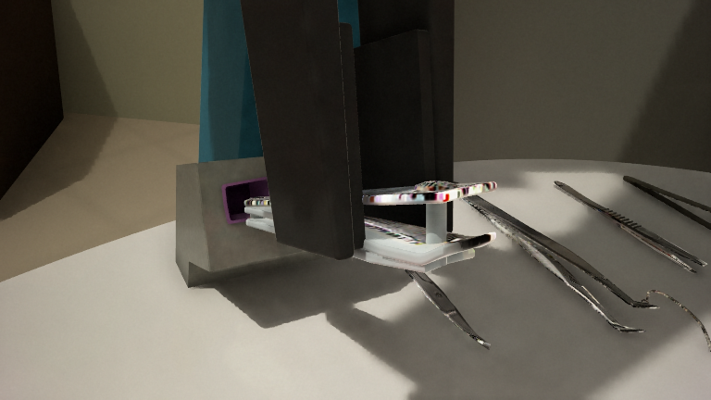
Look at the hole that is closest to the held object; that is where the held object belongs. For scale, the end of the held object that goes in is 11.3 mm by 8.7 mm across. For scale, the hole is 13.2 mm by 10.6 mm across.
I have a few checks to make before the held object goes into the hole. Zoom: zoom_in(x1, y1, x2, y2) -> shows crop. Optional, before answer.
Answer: zoom_in(190, 150, 290, 250)
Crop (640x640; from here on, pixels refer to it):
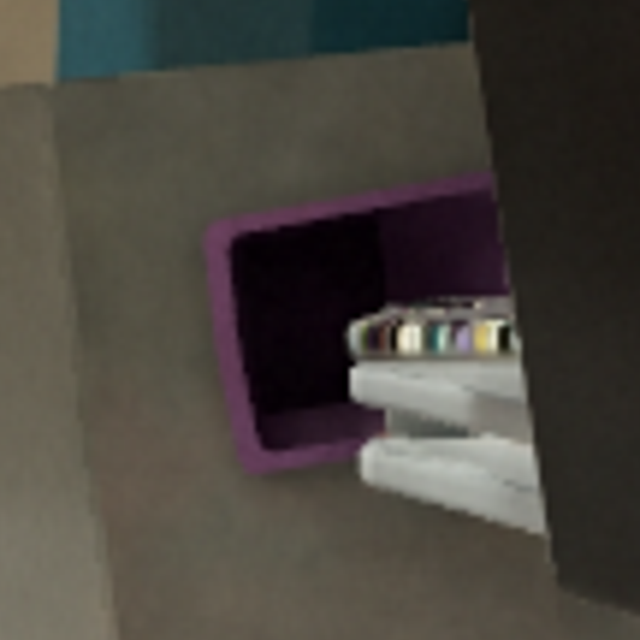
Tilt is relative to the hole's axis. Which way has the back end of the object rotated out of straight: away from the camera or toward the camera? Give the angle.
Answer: Away from the camera, 5.7°
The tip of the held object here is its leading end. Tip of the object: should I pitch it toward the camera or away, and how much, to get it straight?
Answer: Away, 5.7°
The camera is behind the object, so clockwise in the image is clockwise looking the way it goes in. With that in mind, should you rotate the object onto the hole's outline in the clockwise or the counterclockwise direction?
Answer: Rotate it in the counterclockwise direction.
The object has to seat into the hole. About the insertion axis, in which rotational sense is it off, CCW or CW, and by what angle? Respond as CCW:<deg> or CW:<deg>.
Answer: CW:2.6
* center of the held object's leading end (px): (407, 383)
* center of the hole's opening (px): (379, 318)
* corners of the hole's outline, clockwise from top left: (223, 220), (500, 187), (526, 412), (252, 456)
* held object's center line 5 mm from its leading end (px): (461, 388)
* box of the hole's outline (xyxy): [223, 187, 526, 456]
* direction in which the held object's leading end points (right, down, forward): [-0.62, -0.03, 0.78]
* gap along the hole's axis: 3 mm
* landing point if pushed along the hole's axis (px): (385, 380)
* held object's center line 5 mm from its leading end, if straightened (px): (450, 388)
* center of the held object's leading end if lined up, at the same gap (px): (401, 320)
